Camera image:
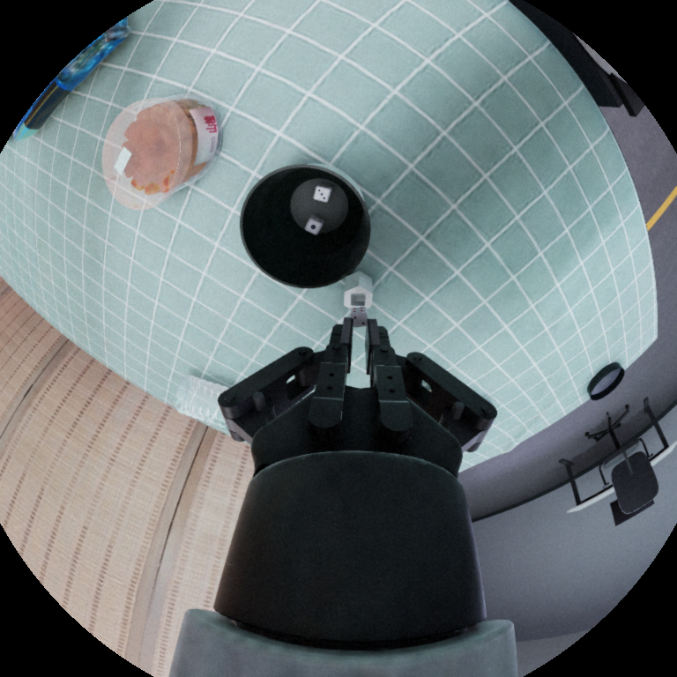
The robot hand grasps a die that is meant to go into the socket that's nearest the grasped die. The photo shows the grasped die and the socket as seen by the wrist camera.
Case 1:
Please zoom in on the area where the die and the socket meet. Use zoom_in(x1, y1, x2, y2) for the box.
zoom_in(320, 250, 420, 350)
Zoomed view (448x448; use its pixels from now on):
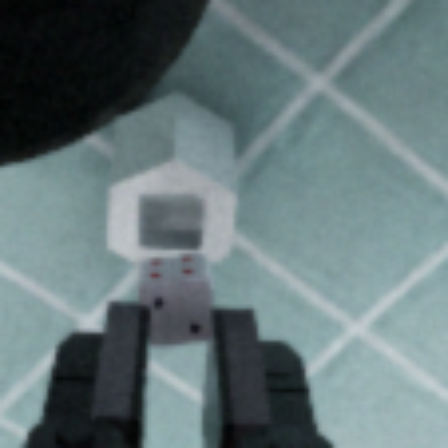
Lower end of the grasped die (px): (176, 283)
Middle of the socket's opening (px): (171, 222)
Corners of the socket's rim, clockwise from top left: (139, 191), (206, 195), (201, 251), (136, 247)
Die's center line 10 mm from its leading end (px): (176, 311)
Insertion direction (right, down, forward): [0.08, -0.65, 0.76]
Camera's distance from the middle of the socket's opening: 22.0 cm
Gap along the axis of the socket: 28.6 mm
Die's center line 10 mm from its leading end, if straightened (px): (176, 320)
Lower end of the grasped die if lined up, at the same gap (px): (168, 314)
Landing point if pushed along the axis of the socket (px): (178, 192)

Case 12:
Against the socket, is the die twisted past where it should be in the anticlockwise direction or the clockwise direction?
anticlockwise

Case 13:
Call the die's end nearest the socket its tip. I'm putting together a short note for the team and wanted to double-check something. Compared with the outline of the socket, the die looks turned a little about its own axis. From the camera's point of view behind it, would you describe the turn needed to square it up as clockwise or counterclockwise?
Clockwise

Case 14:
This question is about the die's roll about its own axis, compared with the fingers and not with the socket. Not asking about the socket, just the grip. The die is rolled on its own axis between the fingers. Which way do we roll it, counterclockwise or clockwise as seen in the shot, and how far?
Clockwise, 11°

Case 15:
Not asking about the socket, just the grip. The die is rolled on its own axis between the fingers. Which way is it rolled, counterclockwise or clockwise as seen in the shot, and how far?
Counterclockwise, 11°

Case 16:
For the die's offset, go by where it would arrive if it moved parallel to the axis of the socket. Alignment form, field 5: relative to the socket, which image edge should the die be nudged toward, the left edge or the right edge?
Left edge

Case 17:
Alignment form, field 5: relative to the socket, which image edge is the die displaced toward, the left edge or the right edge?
Right edge

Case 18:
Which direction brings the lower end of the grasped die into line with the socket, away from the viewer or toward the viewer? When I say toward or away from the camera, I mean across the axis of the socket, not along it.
Away

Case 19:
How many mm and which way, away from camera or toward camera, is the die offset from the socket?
6.3 mm toward the camera.

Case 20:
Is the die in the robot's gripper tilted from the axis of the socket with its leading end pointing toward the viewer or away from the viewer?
Away
